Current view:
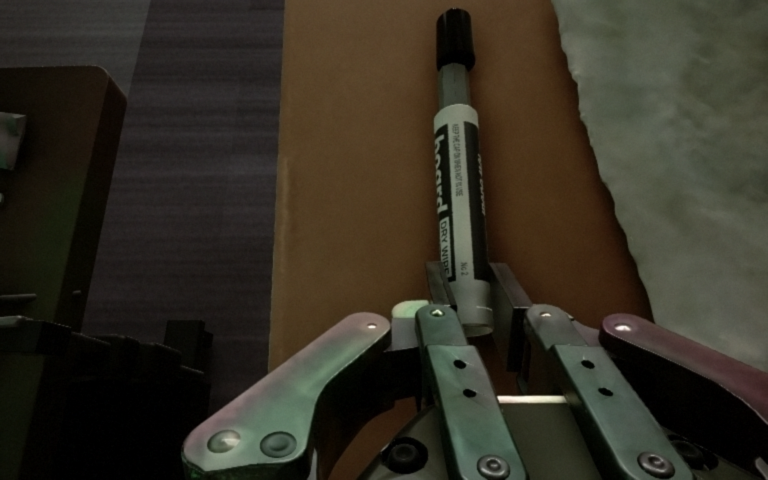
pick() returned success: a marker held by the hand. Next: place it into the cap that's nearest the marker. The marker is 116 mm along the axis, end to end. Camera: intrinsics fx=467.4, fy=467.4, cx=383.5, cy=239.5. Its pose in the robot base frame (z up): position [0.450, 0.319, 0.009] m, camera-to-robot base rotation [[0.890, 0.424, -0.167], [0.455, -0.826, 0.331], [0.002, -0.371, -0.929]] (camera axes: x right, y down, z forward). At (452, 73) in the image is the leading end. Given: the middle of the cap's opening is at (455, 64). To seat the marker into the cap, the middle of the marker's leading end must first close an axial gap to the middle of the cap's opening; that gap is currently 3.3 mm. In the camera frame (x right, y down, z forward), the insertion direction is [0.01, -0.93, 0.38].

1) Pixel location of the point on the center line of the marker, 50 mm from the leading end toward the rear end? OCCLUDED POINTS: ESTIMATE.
(458, 169)
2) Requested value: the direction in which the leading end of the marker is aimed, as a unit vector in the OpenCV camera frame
[0.01, -0.91, 0.40]
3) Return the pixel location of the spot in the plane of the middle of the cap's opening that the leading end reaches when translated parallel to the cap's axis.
(452, 67)
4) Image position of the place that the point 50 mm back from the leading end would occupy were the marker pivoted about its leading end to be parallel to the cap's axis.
(458, 171)
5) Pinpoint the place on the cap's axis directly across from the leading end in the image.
(456, 69)
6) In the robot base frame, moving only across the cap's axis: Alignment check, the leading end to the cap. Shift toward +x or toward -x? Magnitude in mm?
+x, 1.0 mm
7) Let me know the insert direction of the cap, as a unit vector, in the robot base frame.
[-0.44, 0.90, 0.00]
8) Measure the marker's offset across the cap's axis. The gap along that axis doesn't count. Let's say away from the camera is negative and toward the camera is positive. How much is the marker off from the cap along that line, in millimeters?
-2.2 mm
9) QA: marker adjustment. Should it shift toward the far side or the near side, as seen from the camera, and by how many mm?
Near side, 2.2 mm
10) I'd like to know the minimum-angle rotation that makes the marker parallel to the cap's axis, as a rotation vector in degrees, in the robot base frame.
[2, 1, 0]
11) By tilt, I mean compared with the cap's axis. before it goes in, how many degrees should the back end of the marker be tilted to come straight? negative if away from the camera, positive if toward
-2°
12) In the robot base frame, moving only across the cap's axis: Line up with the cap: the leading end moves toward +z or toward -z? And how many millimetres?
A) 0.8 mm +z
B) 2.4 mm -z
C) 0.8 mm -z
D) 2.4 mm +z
D
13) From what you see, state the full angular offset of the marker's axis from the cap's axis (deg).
2°
